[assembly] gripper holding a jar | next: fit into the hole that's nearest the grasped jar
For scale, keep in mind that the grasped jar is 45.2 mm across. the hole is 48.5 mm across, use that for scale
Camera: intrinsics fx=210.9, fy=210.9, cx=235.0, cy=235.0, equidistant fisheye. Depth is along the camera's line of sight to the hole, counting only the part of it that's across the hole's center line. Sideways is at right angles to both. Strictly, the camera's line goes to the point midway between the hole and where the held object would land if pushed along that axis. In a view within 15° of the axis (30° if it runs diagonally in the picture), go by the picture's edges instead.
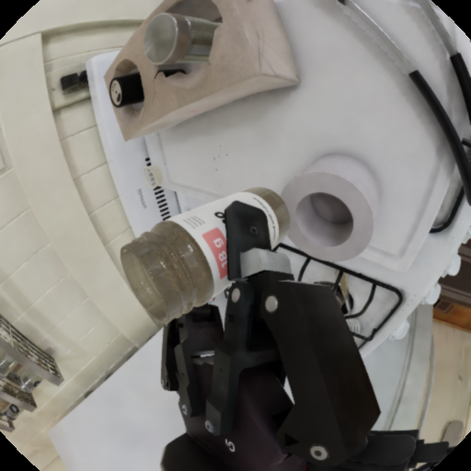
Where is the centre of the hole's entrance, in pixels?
[323, 221]

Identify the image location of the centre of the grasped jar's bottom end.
[264, 216]

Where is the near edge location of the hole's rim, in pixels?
[342, 201]

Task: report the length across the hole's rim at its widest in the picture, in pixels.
61 px

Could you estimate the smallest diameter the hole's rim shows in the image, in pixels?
50 px

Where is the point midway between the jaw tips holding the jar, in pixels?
[217, 226]

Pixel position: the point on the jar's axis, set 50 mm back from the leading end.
[218, 242]

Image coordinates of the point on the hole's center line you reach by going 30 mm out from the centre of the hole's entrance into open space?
[310, 242]

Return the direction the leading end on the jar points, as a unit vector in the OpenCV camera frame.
[0.61, -0.36, 0.70]

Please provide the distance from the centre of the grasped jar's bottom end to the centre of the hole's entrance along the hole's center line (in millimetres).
26 mm

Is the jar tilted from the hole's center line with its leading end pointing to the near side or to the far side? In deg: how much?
far side, 9.9 deg

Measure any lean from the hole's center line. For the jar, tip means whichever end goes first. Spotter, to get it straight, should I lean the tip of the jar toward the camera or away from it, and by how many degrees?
Toward the camera, 9.9°

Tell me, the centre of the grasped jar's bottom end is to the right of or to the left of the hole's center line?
left
